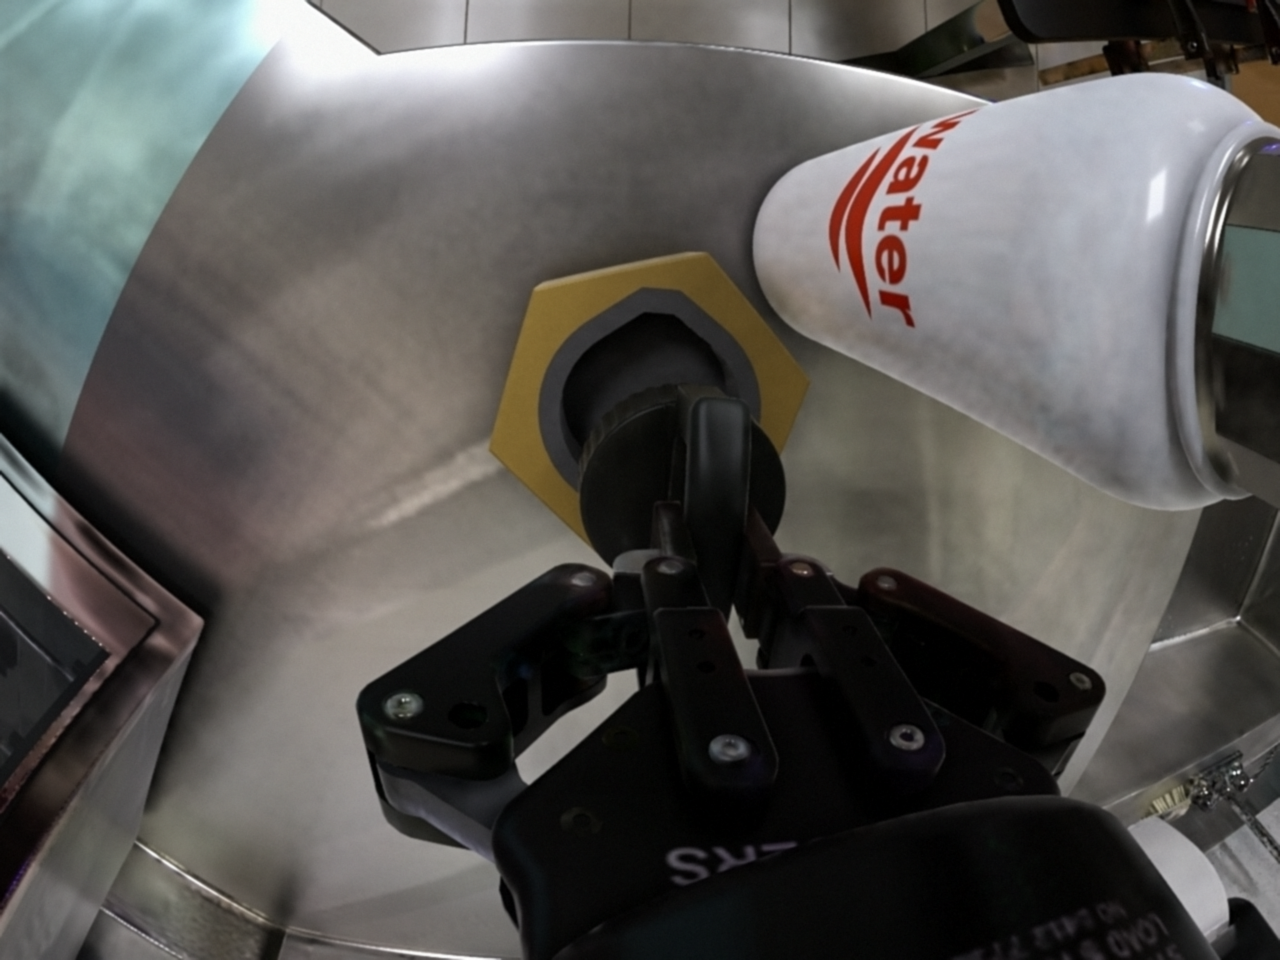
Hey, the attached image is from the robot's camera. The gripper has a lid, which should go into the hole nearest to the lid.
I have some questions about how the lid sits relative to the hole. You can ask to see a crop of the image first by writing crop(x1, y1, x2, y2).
crop(380, 200, 840, 660)
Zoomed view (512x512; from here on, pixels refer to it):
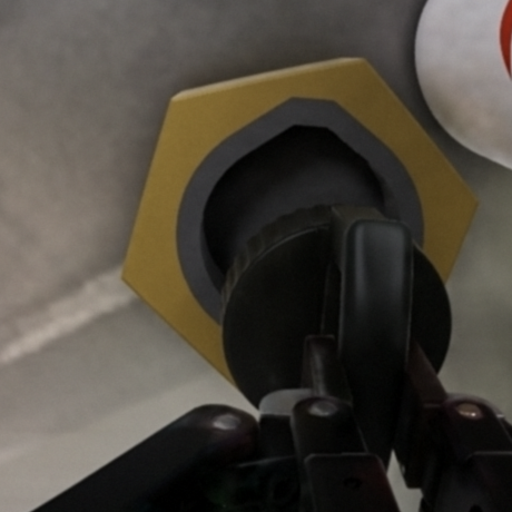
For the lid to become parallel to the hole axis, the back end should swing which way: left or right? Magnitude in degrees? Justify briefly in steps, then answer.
Leading end at (329, 309)
50 mm back along its center line: (357, 383)
If it were straight, that would be at (356, 383)
The difference has a component of 1.2 px right
At about 4.0 px/mm, that's 1.2 / 4.0 = 0.3 mm
Its back end leans asin(0.3 / 50) = 0° that way
Answer: 0°
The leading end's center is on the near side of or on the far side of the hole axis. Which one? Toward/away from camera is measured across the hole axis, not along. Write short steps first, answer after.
Leading end at (329, 309), hole at (301, 238)
Gap along the axis ≈ 27.2 mm
Pushed straight in, it lands at (319, 281)
Its miss has a component of 46.7 px to the far side
Scale that way ≈ 2.71 px/mm
Offset = 46.7 / 2.71 = 17.2 mm
Answer: Far side
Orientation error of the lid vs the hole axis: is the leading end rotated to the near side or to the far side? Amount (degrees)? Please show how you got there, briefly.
Leading end at (329, 309)
50 mm back along its center line: (357, 383)
If it were straight, that would be at (356, 383)
The difference has a component of 0.6 px to the far side
At about 3.47 px/mm, that's 0.6 / 3.47 = 0.2 mm
Its back end leans asin(0.2 / 50) = 0° that way
Answer: 0°
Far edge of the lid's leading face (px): (361, 398)
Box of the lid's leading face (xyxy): [220, 202, 434, 404]
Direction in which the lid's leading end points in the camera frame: [-0.09, -0.37, 0.93]
